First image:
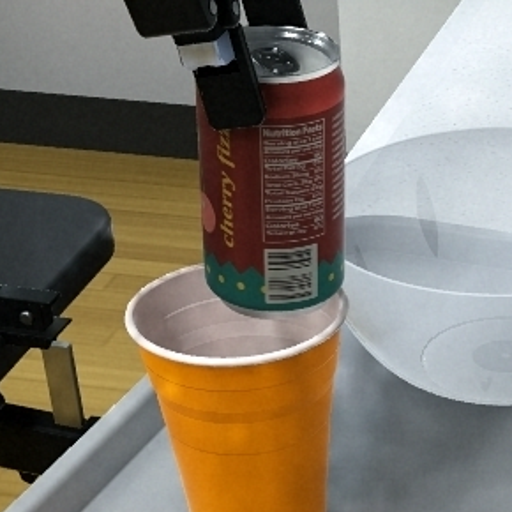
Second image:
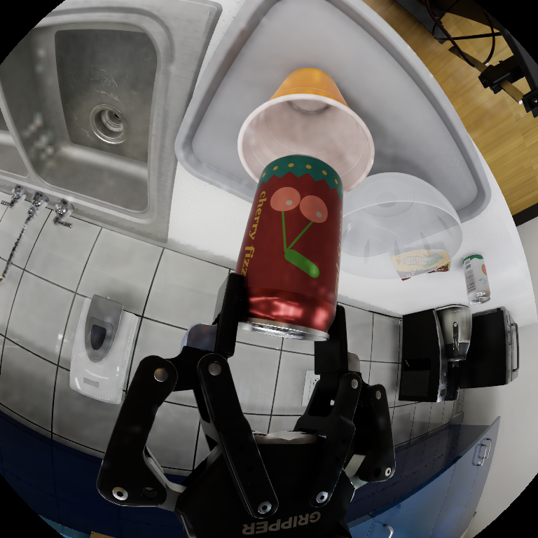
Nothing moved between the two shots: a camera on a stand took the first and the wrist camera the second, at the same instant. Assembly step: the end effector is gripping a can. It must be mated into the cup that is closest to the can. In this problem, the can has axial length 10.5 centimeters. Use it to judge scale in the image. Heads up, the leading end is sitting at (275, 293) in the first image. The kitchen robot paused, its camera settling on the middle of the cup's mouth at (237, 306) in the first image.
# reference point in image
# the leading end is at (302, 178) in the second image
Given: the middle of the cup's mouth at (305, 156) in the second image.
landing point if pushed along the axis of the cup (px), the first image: (276, 302)
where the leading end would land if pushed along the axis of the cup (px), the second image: (302, 174)

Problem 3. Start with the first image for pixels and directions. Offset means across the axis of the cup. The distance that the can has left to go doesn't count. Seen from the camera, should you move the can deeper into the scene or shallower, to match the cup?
Shallower

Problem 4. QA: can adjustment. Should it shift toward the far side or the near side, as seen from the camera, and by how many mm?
Near side, 1.2 mm

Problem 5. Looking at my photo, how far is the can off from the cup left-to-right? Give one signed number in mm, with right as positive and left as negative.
+16.1 mm

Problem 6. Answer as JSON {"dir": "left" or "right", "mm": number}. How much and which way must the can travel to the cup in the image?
{"dir": "left", "mm": 16.1}
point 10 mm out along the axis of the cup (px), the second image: (304, 166)

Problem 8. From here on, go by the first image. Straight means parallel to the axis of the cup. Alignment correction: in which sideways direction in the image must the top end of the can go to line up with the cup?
Left

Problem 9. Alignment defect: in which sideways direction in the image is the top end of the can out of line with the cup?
Right
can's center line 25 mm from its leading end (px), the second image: (298, 205)
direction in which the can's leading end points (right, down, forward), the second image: [0.18, -0.92, 0.34]
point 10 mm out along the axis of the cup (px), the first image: (235, 285)

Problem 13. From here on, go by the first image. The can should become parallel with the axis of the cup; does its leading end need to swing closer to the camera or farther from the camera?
closer
